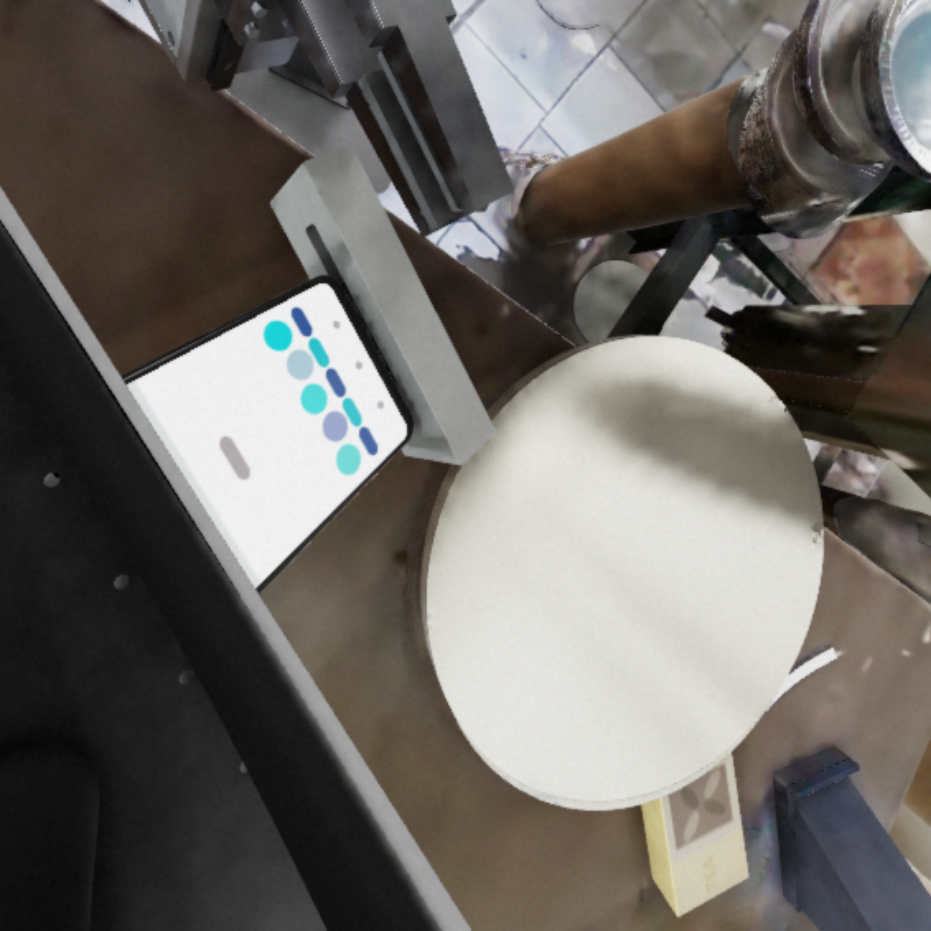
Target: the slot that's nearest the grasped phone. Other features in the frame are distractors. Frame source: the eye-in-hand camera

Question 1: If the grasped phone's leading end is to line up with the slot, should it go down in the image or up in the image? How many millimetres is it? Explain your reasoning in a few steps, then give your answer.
Leading end at (373, 352), slot at (352, 309)
Gap along the axis ≈ 3.6 mm
Pushed straight in, it lands at (379, 348)
Its miss has a component of 47.4 px down in the image
Scale that way ≈ 2.35 px/mm
Offset = 47.4 / 2.35 = 20.2 mm
Answer: Up, 20.2 mm
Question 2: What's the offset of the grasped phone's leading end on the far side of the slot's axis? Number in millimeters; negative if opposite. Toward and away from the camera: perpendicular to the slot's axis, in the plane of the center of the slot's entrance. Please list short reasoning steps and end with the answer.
Leading end at (373, 352), slot at (352, 309)
Gap along the axis ≈ 3.6 mm
Pushed straight in, it lands at (379, 348)
Its miss has a component of 2.2 px closer to the camera
Scale that way ≈ 1.15 px/mm
Offset = 2.2 / 1.15 = 1.9 mm
Answer: -1.9
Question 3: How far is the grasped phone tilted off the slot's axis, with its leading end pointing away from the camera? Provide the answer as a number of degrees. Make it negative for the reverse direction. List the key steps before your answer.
If it were straight, the grasped phone would be seen about 62° from end-on
It's seen about 53° from end-on
Its back end leans 62 - 53 = 9° closer to the camera, so its leading end points farther from the camera
Answer: +9
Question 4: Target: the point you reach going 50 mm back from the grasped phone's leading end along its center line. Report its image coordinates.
(280, 421)
